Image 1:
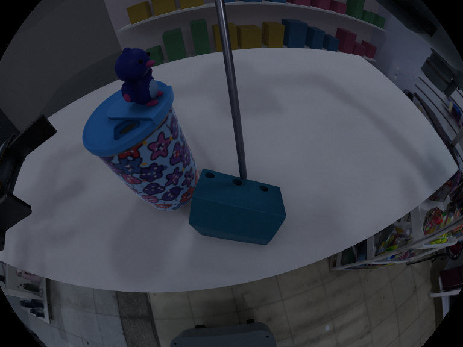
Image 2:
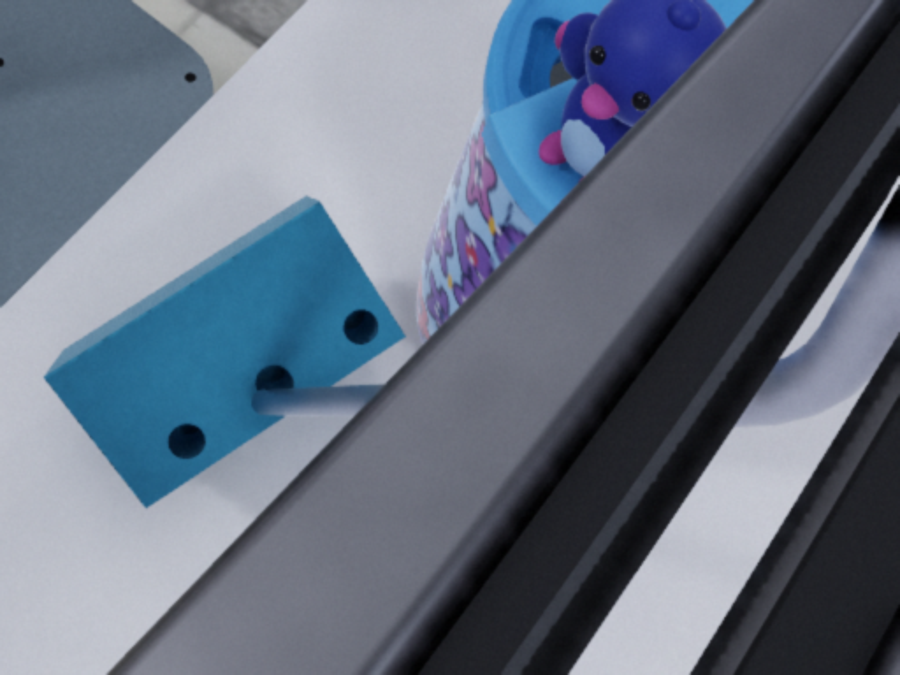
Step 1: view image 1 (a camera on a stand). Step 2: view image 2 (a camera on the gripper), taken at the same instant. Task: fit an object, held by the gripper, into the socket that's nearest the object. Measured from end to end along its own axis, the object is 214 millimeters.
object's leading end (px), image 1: [243, 177]
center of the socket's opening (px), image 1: [237, 182]
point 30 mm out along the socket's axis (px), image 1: [246, 151]
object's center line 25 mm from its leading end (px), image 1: [240, 152]
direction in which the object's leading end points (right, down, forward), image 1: [0.13, 0.79, 0.60]
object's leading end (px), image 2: [263, 402]
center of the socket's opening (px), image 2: [274, 383]
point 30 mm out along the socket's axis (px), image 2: [284, 416]
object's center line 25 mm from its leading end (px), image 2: [299, 398]
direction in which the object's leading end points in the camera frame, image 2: [-0.48, 0.09, 0.88]
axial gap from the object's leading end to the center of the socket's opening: 5.1 mm
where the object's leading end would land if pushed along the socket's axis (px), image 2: [262, 397]
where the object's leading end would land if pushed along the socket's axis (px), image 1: [242, 182]

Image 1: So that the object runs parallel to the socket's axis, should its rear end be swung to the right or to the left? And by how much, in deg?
right, 20°

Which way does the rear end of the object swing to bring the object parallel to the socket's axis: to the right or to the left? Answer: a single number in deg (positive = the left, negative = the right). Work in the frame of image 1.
-20

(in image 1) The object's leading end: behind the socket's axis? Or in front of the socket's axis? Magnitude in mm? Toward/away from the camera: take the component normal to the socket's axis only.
behind, 1.7 mm

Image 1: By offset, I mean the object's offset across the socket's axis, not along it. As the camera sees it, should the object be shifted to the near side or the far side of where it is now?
the near side

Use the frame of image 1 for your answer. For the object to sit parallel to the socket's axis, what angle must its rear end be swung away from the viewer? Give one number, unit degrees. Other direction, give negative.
8

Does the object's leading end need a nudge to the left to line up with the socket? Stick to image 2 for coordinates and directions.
no

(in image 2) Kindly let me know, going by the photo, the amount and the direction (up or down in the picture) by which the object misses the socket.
Down, 3.1 mm

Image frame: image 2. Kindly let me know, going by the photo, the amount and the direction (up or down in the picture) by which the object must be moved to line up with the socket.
Up, 3.1 mm

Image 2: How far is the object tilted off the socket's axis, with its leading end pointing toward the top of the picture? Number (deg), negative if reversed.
-15

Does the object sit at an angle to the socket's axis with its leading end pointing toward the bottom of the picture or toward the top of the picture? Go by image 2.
down
